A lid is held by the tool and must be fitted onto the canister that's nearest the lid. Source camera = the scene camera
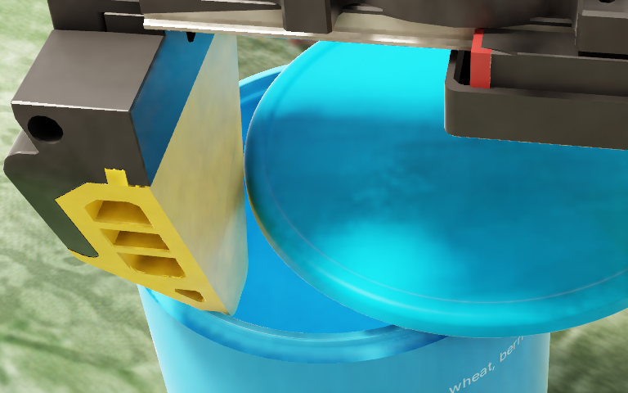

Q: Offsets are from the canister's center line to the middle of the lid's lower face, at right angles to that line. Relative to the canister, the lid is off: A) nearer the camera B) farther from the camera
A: A

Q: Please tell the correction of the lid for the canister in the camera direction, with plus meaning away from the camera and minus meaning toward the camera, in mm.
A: +4.5 mm

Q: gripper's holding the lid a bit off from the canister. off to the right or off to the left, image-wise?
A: to the right

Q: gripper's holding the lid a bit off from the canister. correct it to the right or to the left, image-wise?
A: to the left

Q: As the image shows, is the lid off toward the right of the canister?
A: Yes
